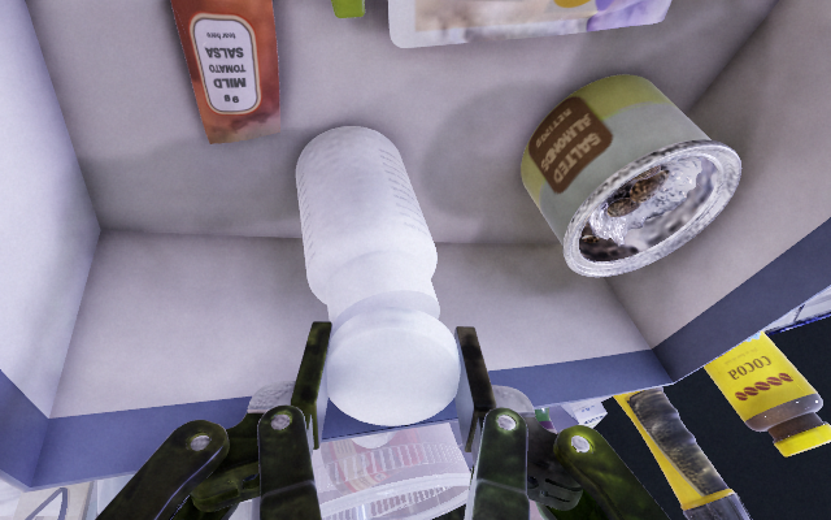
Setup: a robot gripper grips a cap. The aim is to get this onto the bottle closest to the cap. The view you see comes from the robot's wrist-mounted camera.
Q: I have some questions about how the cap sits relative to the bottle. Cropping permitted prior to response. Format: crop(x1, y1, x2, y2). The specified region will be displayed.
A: crop(320, 200, 560, 440)
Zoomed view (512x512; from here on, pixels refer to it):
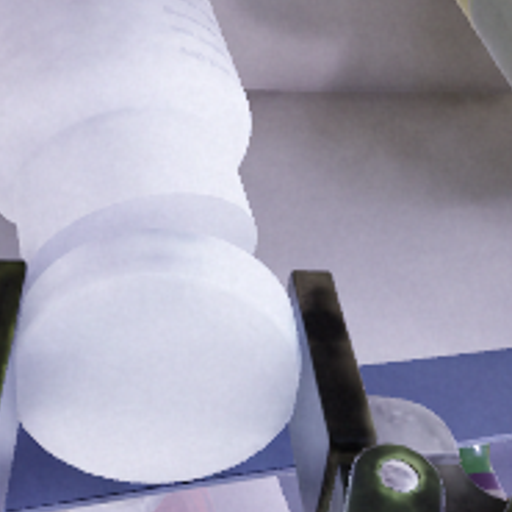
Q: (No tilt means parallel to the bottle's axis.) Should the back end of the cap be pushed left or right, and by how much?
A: Right, 10°
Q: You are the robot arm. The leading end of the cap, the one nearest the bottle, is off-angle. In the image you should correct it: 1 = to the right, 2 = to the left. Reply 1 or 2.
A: 2
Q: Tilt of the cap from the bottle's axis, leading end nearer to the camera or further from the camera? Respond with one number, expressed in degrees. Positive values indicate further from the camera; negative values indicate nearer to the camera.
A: 20
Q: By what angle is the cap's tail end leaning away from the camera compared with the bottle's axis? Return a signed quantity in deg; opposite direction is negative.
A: -20
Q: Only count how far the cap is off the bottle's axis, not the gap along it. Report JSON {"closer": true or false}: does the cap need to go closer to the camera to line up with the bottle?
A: {"closer": true}
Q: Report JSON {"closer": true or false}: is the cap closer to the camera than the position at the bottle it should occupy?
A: {"closer": false}
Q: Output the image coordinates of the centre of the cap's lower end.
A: [157, 337]
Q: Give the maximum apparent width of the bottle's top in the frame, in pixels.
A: 237 px
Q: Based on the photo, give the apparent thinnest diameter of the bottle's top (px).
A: 121 px
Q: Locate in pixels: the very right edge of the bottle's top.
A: [258, 235]
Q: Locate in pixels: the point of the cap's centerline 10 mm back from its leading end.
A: [156, 383]
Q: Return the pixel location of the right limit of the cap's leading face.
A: [294, 318]
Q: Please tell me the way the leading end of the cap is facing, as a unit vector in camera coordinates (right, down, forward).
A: [-0.04, -0.52, 0.85]
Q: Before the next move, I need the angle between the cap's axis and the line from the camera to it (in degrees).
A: 45 deg
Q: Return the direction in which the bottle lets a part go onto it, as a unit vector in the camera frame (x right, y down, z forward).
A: [-0.25, -0.75, 0.61]
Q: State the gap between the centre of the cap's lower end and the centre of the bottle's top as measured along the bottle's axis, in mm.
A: 11 mm
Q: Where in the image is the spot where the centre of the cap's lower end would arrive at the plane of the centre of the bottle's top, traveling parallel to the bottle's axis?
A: [142, 279]
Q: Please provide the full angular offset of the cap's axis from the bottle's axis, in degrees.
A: 23 deg
